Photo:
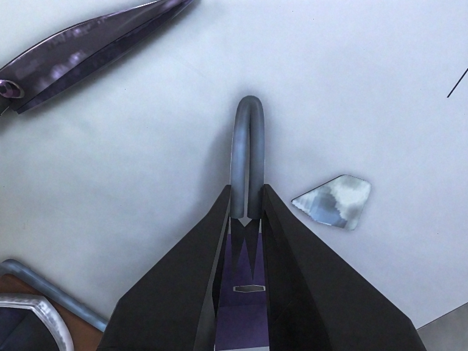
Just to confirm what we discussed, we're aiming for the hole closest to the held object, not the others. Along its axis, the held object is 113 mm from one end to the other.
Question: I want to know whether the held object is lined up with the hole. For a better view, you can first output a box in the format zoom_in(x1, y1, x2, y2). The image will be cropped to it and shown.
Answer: zoom_in(180, 200, 310, 330)
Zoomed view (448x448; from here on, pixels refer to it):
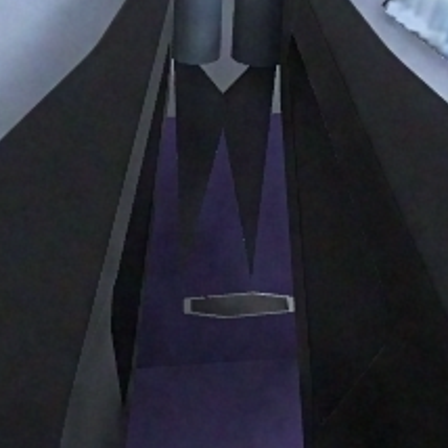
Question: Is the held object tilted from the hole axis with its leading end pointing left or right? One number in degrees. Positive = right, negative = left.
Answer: 1
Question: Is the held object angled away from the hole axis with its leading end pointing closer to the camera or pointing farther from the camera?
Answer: Closer
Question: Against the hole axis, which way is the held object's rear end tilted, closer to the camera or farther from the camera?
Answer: Farther
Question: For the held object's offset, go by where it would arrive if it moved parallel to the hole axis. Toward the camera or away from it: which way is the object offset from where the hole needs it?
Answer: Away
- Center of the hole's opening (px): (239, 304)
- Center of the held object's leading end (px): (216, 280)
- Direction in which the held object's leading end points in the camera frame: [-0.04, 0.99, 0.09]
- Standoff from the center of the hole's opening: 2.6 mm
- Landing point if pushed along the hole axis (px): (215, 291)
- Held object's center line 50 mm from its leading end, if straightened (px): (230, 46)
